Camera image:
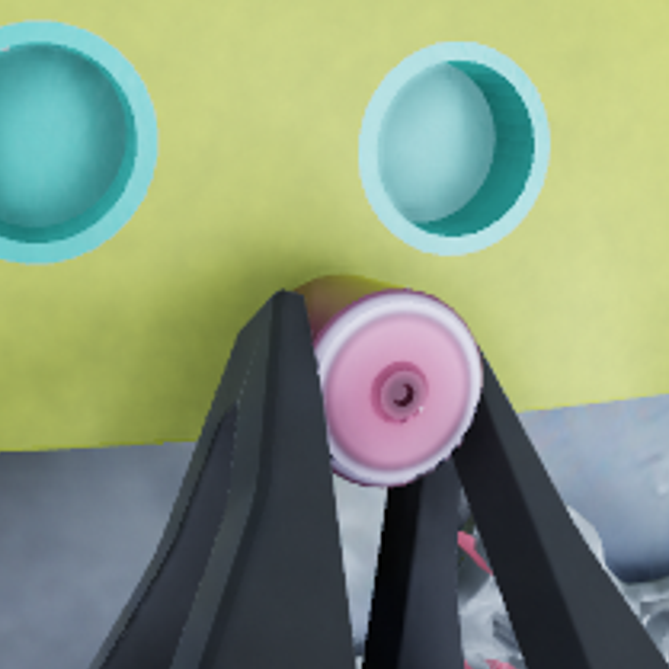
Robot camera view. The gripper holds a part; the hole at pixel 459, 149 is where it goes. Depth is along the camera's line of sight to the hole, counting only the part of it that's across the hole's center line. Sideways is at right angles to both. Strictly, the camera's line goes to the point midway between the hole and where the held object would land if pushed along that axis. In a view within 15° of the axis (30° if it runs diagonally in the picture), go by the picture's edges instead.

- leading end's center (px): (338, 362)
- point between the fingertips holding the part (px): (360, 333)
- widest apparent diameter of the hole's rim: 177 px
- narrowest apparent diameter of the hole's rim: 156 px
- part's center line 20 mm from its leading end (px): (399, 393)
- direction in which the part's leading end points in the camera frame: [-0.34, -0.09, 0.93]
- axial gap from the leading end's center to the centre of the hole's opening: 4.7 mm
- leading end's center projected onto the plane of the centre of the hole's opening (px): (328, 352)
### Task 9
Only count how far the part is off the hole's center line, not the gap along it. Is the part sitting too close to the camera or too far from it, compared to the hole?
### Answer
Too close
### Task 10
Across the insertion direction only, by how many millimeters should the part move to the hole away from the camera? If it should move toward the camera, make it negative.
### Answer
+4.1 mm
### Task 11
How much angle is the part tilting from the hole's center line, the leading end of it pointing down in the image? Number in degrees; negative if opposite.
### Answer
7
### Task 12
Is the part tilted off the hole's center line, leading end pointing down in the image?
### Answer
yes
